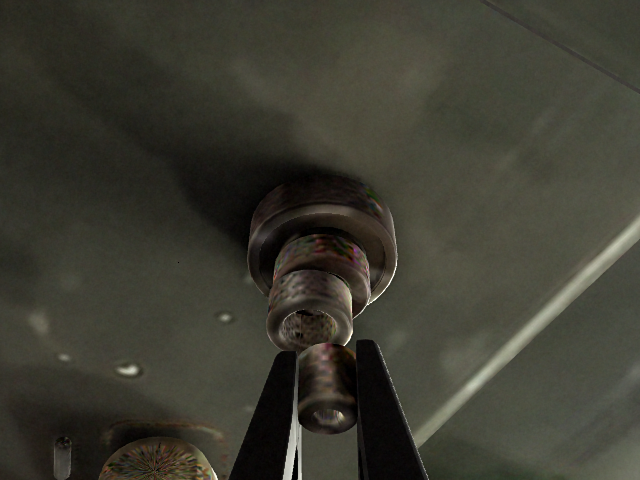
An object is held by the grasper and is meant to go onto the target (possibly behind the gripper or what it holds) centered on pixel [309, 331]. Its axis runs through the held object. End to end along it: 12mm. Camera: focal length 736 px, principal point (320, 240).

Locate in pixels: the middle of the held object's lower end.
(328, 359)
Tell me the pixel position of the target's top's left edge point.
(265, 331)
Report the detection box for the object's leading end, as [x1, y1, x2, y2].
[296, 340, 359, 378]
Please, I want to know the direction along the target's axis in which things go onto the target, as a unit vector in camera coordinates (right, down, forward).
[0.00, -0.63, 0.77]
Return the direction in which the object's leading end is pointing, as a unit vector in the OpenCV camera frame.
[0.00, -0.69, 0.72]
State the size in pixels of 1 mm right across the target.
5.5
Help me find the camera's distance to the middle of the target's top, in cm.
13.6 cm
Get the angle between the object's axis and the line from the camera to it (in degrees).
53 degrees
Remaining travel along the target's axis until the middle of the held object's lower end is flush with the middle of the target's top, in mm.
4.7 mm
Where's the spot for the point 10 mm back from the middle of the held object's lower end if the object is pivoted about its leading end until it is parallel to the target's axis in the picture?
(328, 404)
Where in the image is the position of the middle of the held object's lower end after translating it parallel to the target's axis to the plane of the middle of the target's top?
(327, 340)
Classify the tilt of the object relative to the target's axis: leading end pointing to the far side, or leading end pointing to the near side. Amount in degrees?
Near side, 5 degrees
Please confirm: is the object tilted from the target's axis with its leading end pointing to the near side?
Yes
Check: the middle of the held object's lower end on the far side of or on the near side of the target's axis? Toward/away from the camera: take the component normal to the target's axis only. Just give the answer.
Far side
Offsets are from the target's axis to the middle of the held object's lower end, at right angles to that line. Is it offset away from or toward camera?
Away
